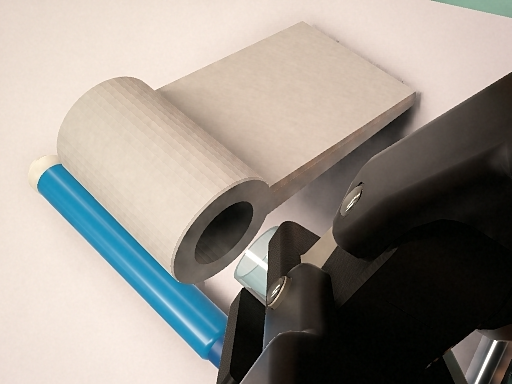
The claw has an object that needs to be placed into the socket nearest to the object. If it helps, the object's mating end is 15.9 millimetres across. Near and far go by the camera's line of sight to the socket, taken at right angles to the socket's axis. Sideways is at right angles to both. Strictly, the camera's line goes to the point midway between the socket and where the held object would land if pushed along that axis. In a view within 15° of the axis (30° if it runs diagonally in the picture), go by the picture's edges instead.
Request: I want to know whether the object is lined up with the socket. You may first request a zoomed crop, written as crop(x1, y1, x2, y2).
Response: crop(160, 170, 330, 340)
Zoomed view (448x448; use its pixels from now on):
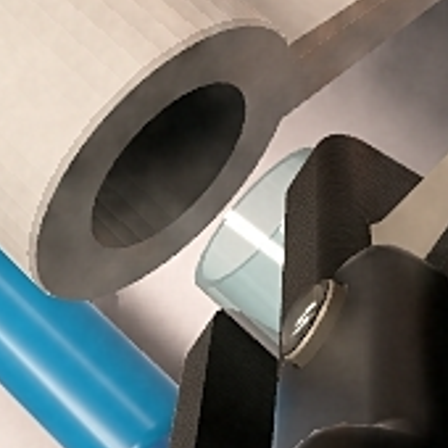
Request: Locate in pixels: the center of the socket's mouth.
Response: (170, 166)
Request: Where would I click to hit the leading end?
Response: (257, 218)
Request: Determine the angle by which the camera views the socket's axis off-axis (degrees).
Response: 64°
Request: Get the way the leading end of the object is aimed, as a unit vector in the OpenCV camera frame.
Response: [-0.73, -0.59, 0.34]
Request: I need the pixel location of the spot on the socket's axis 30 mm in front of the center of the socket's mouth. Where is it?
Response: (445, 416)
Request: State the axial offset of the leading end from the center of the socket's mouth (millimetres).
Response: 4.2 mm
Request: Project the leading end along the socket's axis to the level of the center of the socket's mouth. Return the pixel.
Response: (224, 188)
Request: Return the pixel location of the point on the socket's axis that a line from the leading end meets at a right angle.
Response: (206, 198)
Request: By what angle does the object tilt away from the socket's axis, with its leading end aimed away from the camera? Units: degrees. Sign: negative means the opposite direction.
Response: -6
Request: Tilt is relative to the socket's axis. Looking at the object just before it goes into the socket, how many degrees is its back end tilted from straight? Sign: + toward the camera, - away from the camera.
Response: -6°
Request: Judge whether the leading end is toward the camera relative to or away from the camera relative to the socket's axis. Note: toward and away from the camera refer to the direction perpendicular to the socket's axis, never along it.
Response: Away
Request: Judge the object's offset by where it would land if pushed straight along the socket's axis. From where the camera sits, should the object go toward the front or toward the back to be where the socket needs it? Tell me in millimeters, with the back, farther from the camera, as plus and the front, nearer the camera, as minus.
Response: -11.0 mm
